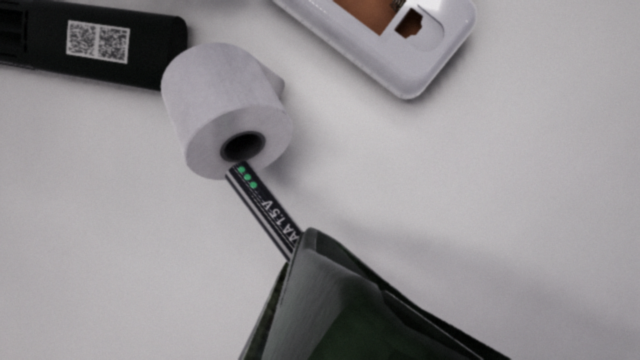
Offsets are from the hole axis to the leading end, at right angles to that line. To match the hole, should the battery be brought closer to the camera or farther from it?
Closer
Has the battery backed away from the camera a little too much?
Yes
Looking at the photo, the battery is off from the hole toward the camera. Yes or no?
No
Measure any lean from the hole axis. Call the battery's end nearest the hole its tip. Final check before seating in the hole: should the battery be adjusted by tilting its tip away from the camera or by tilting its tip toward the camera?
It should be adjusted by tilting its tip 9° away from the camera.
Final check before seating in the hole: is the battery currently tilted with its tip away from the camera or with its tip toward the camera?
It is tilted with its tip 9° toward the camera.
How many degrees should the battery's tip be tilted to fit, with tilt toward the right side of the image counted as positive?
12°
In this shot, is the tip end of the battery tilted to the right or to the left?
It's tilted to the left.
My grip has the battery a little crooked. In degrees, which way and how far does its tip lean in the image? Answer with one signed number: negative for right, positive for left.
12°
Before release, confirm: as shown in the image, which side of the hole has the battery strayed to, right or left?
Left
